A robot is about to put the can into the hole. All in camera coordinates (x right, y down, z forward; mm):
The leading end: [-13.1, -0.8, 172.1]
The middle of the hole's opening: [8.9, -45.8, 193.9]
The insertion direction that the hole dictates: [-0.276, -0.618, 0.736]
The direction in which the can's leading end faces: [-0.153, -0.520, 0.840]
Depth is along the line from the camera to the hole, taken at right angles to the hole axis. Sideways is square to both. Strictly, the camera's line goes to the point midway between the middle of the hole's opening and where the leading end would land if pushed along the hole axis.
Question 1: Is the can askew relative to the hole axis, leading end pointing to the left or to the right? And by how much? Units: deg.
3° right

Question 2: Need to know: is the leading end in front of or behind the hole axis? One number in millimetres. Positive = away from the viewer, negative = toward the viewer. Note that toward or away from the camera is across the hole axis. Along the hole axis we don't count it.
6.2

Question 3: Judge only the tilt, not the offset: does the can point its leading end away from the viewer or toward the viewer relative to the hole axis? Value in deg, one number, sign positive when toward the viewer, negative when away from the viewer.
-10

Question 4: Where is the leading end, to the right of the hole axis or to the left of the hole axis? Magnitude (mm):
39.0 mm left
